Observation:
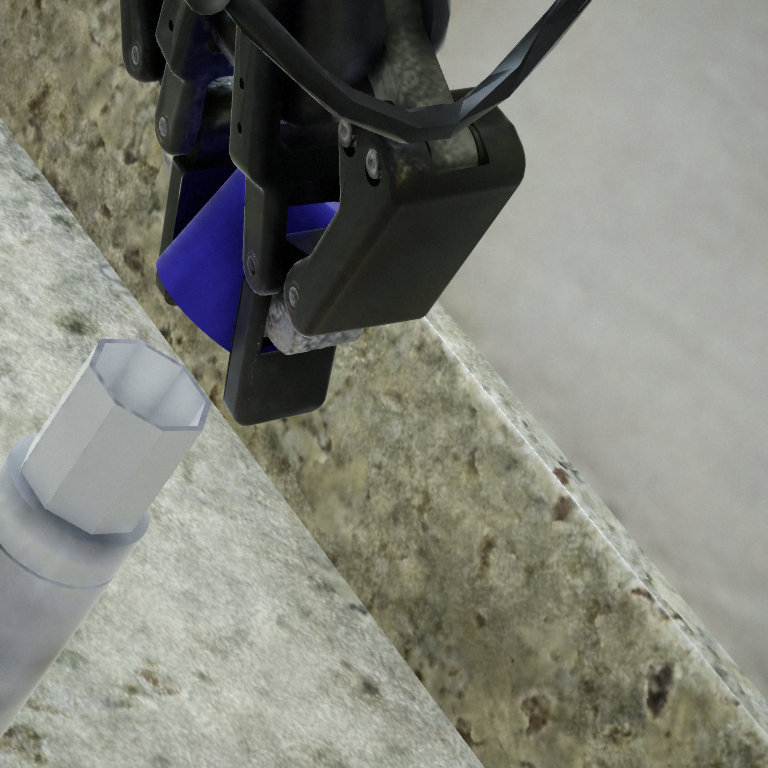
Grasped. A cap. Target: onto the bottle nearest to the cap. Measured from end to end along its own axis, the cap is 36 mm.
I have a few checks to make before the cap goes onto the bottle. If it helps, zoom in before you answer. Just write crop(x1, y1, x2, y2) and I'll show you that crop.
crop(10, 190, 350, 530)
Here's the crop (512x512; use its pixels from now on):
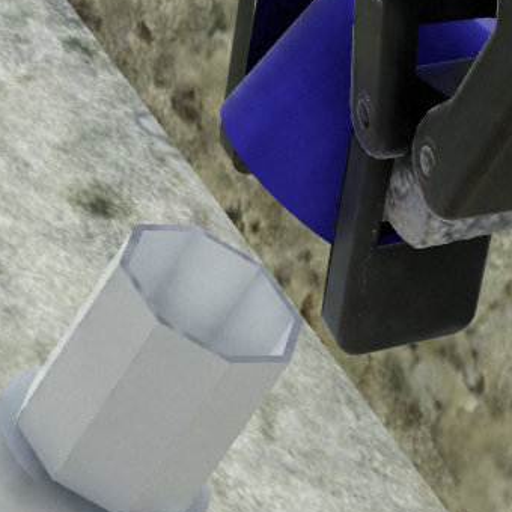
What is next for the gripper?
Swing the cap's top 7° left and 10° towards the camera, pivoting on its lower end. Shift the cap 4.1 mm left and 5.8 mm towards the camera. Then guide it straight on.
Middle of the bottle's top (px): (213, 292)
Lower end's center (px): (319, 184)
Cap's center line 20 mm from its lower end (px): (408, 83)
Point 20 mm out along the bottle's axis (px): (280, 191)
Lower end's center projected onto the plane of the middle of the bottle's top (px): (248, 291)
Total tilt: 13°
